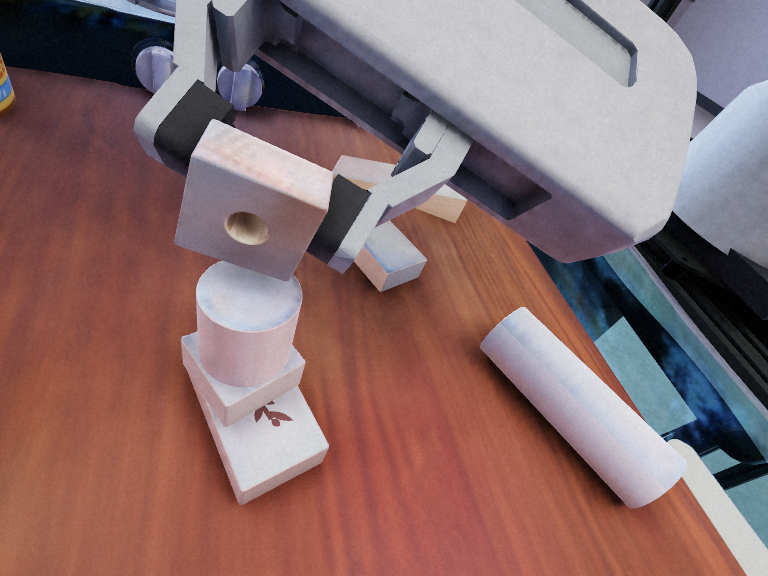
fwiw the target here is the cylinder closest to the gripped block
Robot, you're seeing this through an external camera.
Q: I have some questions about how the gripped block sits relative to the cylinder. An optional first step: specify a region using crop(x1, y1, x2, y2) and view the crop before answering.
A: crop(90, 50, 440, 400)
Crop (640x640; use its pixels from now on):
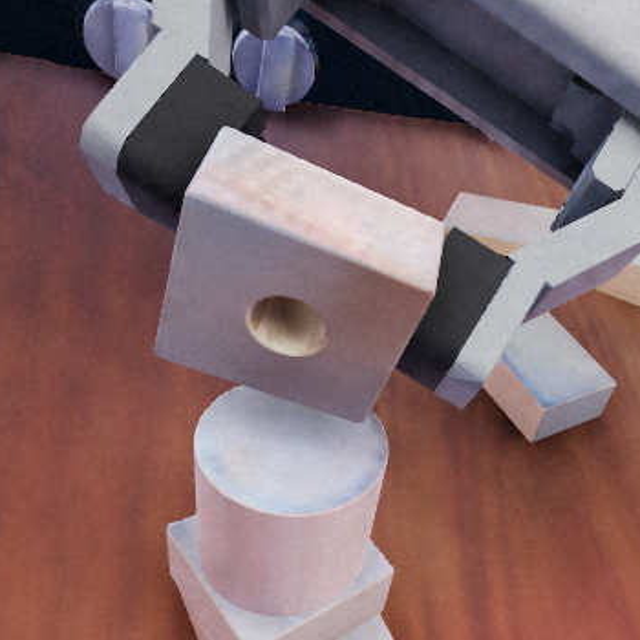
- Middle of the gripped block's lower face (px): (274, 357)
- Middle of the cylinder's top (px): (295, 439)
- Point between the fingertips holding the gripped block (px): (283, 299)
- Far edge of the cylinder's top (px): (299, 374)
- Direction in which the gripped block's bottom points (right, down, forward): [-0.47, 0.56, 0.68]
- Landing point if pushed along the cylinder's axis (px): (270, 415)
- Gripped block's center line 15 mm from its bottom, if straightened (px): (279, 275)
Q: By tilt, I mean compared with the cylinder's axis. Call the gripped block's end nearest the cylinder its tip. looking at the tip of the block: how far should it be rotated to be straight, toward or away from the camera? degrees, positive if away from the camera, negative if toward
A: -6°
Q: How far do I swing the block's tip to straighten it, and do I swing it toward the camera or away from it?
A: 6°, toward the camera
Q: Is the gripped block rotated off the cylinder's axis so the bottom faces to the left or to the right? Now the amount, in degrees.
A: 11 degrees left
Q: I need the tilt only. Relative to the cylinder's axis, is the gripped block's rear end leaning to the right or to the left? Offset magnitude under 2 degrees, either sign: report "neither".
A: Right
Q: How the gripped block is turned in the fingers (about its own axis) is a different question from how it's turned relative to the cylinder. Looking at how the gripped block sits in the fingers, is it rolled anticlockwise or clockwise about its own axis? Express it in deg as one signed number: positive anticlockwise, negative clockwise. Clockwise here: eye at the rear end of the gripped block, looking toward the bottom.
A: 16
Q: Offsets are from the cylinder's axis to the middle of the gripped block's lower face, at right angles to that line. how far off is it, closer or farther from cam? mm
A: farther, 4.8 mm
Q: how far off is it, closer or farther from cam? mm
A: farther, 4.8 mm
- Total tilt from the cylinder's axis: 12 degrees
